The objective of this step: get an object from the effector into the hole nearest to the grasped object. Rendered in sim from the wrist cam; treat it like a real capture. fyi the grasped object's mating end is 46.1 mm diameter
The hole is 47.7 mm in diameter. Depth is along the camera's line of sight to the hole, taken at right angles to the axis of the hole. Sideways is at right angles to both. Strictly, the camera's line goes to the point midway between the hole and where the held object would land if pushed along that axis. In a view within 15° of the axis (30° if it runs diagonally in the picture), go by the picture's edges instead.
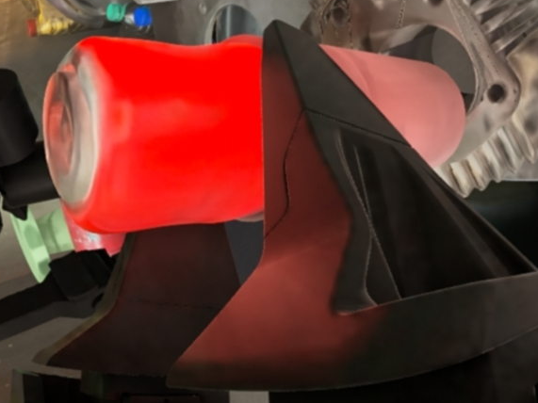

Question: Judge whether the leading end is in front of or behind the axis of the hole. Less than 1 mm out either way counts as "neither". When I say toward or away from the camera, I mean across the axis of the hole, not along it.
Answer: behind
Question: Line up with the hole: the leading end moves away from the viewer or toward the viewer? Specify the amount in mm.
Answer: toward, 7.8 mm
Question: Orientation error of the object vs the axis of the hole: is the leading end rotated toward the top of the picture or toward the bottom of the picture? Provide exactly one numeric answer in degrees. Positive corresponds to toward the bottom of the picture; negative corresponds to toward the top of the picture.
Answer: 13
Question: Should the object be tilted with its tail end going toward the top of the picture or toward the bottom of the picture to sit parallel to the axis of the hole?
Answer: down
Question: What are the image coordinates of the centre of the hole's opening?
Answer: (422, 80)
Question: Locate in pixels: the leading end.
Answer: (414, 117)
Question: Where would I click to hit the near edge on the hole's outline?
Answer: (465, 50)
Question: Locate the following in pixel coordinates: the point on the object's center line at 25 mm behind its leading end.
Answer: (384, 119)
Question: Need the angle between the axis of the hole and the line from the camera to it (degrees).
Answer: 27°
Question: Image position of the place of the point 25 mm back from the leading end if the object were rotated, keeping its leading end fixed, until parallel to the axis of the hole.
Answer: (386, 136)
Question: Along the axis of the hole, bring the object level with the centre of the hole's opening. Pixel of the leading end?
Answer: (422, 111)
